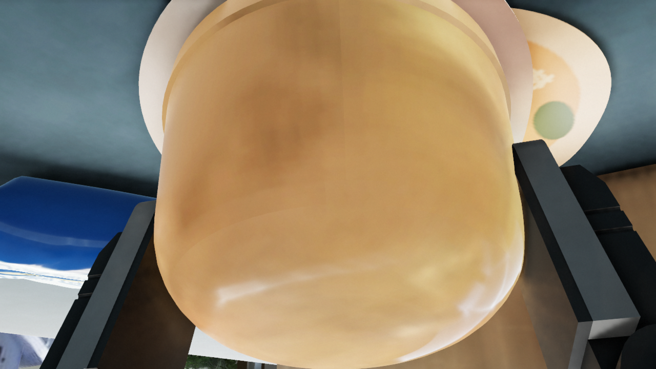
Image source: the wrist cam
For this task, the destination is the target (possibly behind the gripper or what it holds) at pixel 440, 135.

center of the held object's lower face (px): [345, 129]
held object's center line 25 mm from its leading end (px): [349, 215]
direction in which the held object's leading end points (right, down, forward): [-0.01, -0.78, 0.63]
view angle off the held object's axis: 44°
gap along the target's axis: 9 mm
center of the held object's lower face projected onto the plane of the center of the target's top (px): [343, 98]
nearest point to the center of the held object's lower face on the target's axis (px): [444, 163]
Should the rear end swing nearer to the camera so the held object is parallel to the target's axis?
no
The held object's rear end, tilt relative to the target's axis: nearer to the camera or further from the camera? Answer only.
nearer
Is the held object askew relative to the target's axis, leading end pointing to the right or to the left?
left
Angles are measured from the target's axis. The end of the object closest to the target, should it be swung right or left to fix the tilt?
It should be swung right.
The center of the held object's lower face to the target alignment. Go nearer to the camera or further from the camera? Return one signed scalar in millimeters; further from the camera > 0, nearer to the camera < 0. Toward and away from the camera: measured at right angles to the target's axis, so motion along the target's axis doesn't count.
22
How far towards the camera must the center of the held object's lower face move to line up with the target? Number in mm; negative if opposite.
-22
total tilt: 11°
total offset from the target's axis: 32 mm
